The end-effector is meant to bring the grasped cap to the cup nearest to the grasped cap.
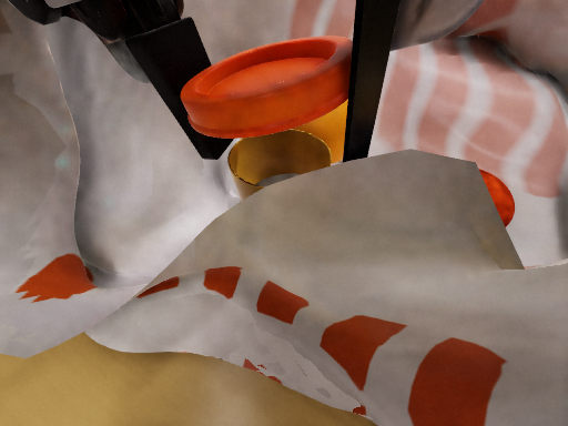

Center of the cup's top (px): [279, 153]
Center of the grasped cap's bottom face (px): [269, 93]
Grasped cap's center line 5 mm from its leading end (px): [264, 74]
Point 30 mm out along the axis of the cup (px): [274, 66]
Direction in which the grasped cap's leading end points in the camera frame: [0.21, 0.60, 0.77]
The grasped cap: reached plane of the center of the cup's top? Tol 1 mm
No
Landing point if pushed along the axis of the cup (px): [275, 159]
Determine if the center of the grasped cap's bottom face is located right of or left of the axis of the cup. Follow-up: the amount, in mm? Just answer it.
Left, 2 mm
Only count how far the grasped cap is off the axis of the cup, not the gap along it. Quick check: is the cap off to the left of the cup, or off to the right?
It's off to the left.
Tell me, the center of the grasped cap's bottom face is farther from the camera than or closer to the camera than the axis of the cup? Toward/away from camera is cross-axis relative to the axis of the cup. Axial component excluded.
Closer
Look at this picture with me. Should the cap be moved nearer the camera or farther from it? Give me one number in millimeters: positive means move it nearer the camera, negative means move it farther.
-4 mm
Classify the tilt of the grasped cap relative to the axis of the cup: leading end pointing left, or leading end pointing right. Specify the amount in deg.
Right, 10°
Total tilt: 10°
